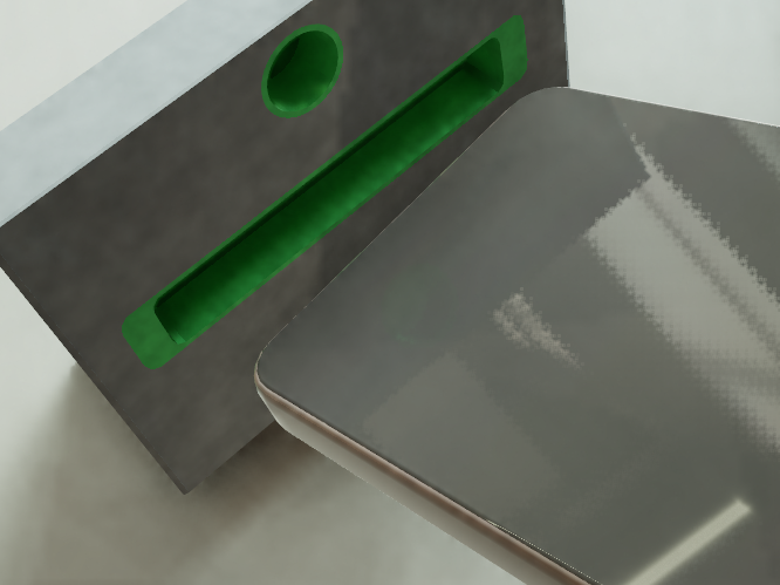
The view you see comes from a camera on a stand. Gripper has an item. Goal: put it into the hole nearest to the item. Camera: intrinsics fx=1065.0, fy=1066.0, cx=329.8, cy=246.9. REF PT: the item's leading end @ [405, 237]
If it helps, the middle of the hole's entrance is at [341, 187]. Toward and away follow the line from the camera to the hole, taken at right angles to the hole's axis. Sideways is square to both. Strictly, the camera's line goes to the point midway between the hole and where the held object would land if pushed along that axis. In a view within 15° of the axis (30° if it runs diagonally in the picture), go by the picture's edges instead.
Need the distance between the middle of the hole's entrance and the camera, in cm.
20.7 cm
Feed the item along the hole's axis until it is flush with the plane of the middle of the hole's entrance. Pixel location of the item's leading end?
[342, 186]
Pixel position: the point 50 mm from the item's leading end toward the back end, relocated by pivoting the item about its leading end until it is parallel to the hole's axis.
[614, 406]
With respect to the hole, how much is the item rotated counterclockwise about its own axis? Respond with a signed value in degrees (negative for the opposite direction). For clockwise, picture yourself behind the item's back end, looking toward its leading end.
-1.3
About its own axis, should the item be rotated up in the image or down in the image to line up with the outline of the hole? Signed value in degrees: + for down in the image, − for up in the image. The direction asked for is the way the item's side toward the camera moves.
1.3
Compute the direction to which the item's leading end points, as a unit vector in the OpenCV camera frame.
[-0.63, -0.26, 0.74]
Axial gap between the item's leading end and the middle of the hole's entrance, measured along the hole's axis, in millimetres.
18 mm
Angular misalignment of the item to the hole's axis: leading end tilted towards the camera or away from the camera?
Away
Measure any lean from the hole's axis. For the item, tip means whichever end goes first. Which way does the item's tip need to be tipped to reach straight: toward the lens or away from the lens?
Toward the lens, by 13.0°.
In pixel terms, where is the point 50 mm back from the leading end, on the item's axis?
[632, 320]
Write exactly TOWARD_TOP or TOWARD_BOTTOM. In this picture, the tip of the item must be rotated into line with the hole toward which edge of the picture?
TOWARD_TOP
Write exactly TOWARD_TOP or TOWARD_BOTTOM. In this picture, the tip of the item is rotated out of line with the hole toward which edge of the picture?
TOWARD_BOTTOM
